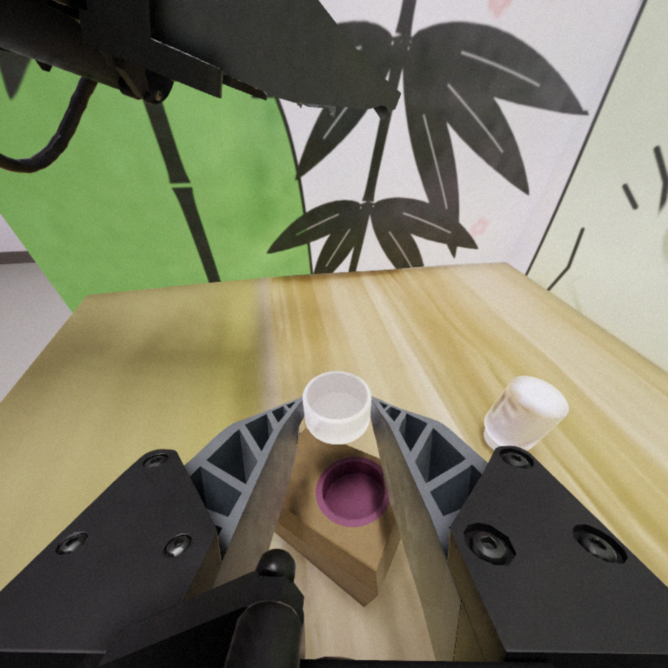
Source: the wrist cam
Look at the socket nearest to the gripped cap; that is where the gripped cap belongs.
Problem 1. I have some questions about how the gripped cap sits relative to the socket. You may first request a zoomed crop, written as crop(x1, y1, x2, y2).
crop(250, 360, 450, 560)
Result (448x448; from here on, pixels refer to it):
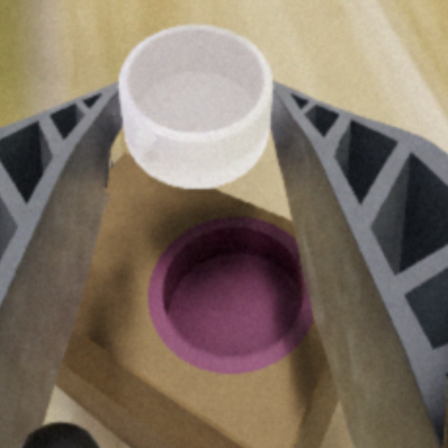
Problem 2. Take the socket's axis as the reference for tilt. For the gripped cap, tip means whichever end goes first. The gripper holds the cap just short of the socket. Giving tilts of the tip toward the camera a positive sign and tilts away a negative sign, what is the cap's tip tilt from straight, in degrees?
-13°
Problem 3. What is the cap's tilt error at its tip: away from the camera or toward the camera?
The tip is off by 13° away from the camera.
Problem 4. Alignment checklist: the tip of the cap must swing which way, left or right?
right
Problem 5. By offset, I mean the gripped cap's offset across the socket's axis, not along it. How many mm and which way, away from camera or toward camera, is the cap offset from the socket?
3.8 mm away from the camera.
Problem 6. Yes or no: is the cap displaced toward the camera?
No
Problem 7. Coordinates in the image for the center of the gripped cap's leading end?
(196, 126)
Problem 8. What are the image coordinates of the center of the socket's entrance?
(232, 285)
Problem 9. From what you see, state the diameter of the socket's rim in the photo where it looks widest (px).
142
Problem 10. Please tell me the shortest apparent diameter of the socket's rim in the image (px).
129
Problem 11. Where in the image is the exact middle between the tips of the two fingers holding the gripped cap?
(196, 91)
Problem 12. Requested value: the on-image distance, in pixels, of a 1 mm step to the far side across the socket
4.3
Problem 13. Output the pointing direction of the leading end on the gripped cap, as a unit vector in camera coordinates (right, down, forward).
[0.02, 0.81, 0.58]
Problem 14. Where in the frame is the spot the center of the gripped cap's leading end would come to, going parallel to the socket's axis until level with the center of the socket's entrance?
(218, 271)
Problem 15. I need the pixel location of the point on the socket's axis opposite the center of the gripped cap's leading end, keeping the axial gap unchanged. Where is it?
(211, 137)
